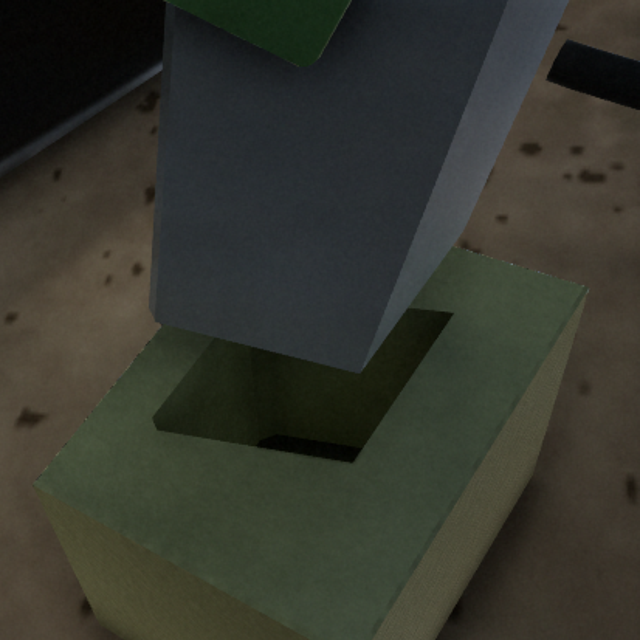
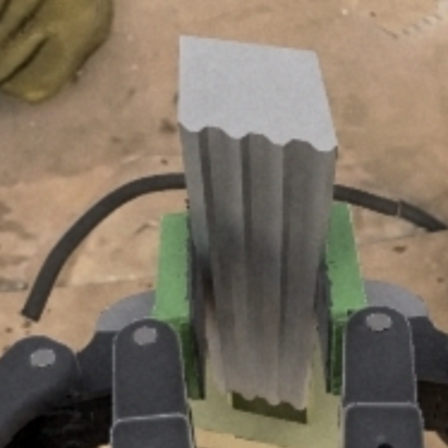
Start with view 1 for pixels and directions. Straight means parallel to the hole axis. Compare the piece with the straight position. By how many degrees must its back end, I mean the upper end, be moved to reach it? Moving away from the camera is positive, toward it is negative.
+4°

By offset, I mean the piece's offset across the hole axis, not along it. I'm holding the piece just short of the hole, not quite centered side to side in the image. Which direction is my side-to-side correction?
Leftward.

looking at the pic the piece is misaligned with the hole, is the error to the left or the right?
to the right

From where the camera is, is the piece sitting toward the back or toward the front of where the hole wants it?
back

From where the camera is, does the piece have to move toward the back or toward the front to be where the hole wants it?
front

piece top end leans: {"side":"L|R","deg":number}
{"side":"R","deg":11}
